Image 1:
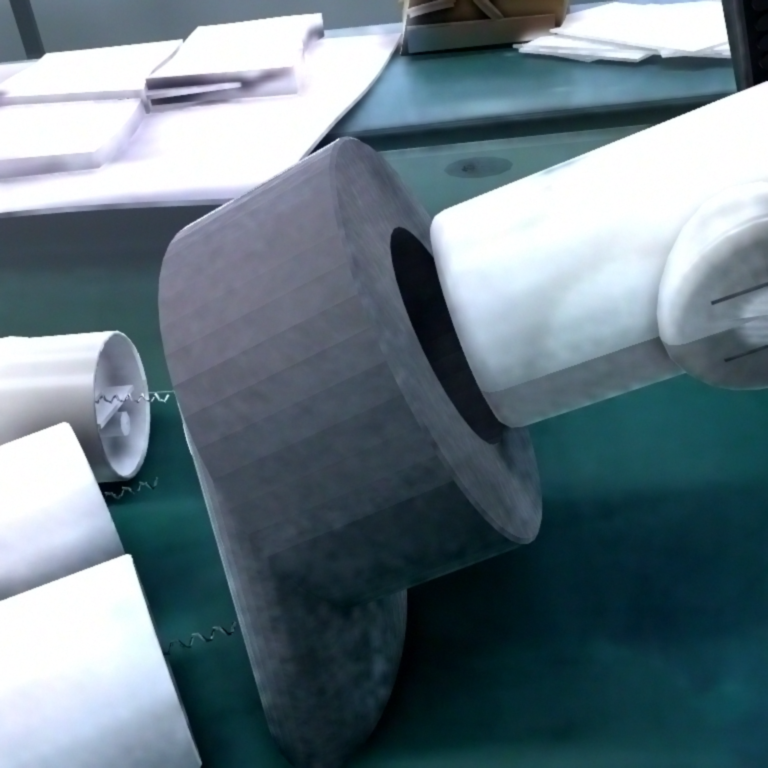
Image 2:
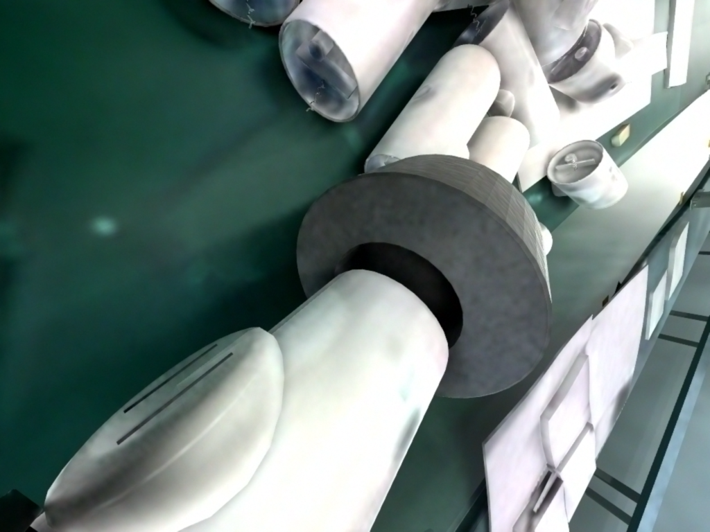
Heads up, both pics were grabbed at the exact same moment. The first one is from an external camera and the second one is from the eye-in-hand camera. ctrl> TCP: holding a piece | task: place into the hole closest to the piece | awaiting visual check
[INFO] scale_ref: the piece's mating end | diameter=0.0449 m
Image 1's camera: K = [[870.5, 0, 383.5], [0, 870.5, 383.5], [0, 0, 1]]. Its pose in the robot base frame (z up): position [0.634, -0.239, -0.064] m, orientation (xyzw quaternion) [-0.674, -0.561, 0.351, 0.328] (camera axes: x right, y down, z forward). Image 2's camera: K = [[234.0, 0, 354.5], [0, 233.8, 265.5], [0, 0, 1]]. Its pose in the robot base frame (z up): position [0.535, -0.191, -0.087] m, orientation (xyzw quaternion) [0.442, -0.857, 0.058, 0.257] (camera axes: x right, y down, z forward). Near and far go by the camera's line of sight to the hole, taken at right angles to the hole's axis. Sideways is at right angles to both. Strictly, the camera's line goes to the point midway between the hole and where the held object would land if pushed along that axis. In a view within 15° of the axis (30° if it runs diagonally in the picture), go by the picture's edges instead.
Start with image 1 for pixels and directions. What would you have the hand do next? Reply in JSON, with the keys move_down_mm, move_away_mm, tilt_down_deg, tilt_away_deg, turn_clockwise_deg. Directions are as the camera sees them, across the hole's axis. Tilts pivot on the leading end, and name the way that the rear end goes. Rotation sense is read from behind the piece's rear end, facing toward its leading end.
{"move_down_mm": 0.4, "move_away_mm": -5.8, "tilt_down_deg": -5, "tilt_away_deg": -5, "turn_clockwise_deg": 0}
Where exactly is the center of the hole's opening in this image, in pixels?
(449, 334)
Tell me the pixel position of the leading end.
(466, 324)
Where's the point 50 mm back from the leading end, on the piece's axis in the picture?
(720, 232)
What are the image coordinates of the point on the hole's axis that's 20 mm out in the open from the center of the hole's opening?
(545, 289)
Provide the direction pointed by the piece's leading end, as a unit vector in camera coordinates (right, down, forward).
[-0.92, 0.33, 0.23]
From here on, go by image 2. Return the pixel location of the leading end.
(384, 322)
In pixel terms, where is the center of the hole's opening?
(389, 305)
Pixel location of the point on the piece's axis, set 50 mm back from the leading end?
(258, 478)
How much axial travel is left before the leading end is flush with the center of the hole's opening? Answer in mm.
2.6 mm
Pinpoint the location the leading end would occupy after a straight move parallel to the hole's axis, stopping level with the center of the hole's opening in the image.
(387, 317)
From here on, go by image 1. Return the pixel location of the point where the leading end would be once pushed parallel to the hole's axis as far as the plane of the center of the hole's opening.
(455, 330)
